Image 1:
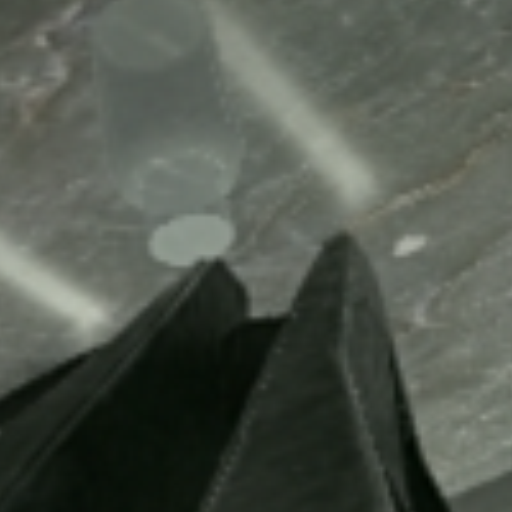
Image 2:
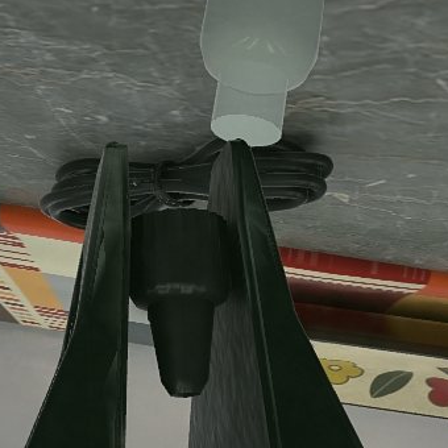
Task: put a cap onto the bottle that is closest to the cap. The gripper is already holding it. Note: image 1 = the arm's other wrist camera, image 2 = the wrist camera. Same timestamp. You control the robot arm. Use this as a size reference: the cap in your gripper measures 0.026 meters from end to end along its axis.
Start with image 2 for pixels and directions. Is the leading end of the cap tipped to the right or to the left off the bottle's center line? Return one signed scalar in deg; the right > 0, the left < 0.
-12

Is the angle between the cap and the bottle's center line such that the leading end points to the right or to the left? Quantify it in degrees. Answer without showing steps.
12° left

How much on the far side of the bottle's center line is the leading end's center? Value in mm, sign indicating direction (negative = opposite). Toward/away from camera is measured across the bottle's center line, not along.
-2.9

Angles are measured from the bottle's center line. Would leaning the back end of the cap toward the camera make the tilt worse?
Yes

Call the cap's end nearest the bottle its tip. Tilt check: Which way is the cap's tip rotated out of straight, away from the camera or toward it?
The tip is rotated 2° away from the camera.

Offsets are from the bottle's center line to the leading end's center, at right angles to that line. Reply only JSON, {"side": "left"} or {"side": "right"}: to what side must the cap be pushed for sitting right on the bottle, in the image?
{"side": "right"}

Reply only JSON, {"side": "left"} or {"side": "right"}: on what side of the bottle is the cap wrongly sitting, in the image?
{"side": "left"}
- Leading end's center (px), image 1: (281, 338)
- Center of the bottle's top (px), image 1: (191, 240)
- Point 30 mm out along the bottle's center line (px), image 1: (231, 434)
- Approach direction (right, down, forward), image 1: [-0.21, -0.79, 0.58]
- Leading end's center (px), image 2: (176, 225)
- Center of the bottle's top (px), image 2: (246, 131)
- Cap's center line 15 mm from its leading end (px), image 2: (181, 322)
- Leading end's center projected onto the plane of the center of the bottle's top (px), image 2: (196, 115)
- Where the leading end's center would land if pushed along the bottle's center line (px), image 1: (253, 222)

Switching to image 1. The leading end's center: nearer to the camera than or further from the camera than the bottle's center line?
Nearer

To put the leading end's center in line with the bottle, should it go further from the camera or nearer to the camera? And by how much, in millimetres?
1.2 mm further

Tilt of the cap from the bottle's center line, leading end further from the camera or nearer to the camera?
Nearer

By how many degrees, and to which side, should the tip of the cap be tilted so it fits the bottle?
10° to the left

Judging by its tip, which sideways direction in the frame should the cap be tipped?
Left
